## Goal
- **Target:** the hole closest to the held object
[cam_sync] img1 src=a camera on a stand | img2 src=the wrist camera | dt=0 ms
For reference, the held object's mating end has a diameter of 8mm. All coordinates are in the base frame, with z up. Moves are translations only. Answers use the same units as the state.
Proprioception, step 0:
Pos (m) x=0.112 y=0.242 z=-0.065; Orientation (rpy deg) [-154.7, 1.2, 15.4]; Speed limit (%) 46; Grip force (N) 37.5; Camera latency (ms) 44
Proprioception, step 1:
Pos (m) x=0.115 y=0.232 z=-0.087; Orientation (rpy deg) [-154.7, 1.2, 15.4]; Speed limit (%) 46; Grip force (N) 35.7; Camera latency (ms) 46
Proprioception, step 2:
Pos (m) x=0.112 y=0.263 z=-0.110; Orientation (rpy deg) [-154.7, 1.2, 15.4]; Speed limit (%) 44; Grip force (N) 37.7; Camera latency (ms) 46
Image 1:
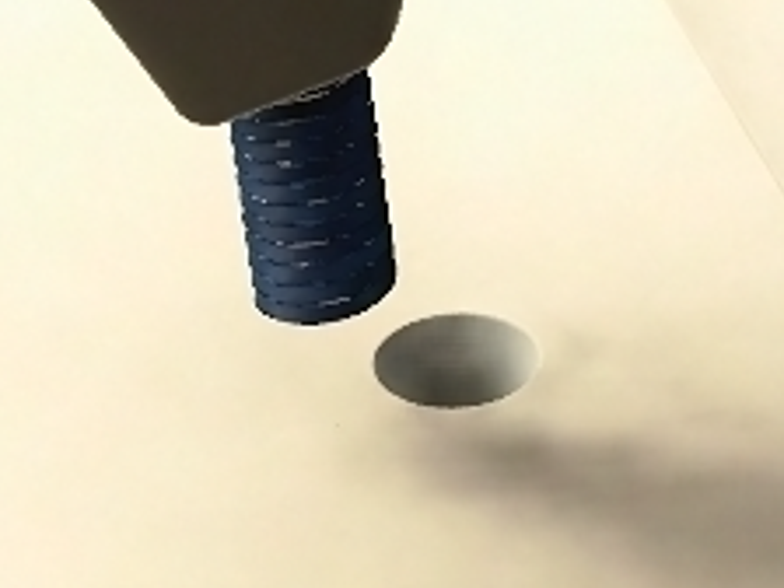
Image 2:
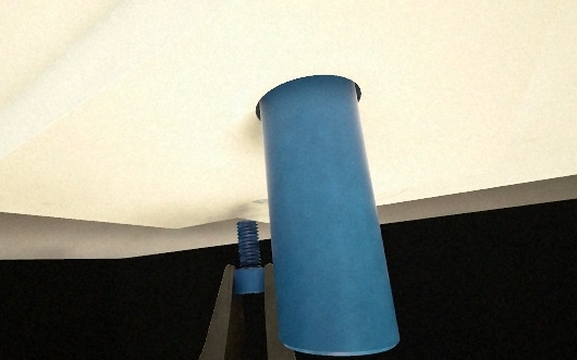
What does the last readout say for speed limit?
44%
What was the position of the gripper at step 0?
x=0.112 y=0.242 z=-0.065
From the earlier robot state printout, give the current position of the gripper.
x=0.112 y=0.263 z=-0.110
